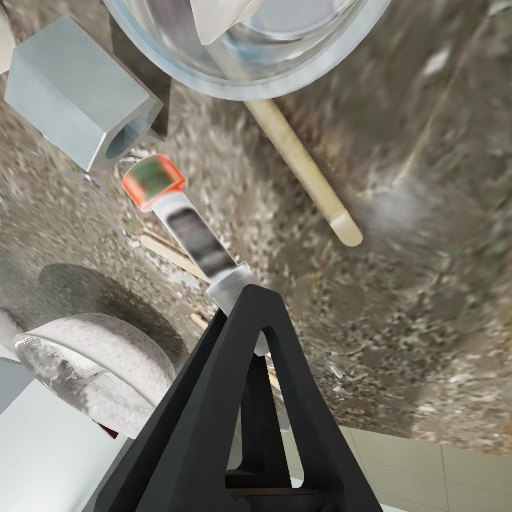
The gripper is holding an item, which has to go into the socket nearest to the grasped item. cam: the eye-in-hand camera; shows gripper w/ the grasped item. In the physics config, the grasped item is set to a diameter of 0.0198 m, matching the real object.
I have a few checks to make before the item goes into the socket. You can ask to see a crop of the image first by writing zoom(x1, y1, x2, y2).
zoom(0, 70, 290, 360)
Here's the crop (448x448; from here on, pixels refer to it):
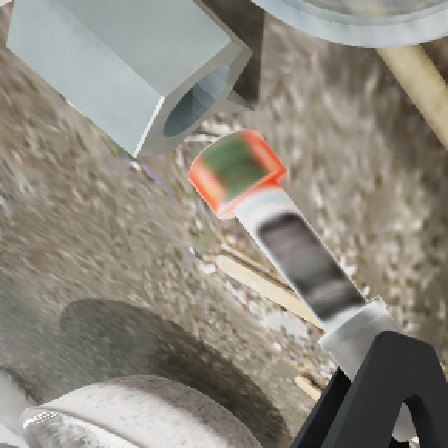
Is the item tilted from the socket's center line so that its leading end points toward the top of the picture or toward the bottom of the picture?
up
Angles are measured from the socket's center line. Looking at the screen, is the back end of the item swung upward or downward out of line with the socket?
downward
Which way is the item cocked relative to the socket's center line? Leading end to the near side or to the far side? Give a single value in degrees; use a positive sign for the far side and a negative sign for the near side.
9
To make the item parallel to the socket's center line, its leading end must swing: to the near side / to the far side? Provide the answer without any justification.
near side
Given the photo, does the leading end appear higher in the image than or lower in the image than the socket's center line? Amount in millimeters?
lower, 5 mm
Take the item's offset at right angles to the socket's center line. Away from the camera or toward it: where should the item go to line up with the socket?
Away from it
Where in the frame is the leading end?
(221, 152)
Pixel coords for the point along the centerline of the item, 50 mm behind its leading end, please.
(348, 318)
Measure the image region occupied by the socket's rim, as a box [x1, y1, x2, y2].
[162, 66, 230, 137]
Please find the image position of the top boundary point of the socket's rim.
(229, 68)
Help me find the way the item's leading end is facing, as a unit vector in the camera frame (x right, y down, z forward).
[-0.60, -0.80, -0.06]
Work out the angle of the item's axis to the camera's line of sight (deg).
71°
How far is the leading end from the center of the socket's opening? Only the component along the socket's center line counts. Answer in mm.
12 mm
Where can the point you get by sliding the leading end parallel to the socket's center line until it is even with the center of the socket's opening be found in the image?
(179, 114)
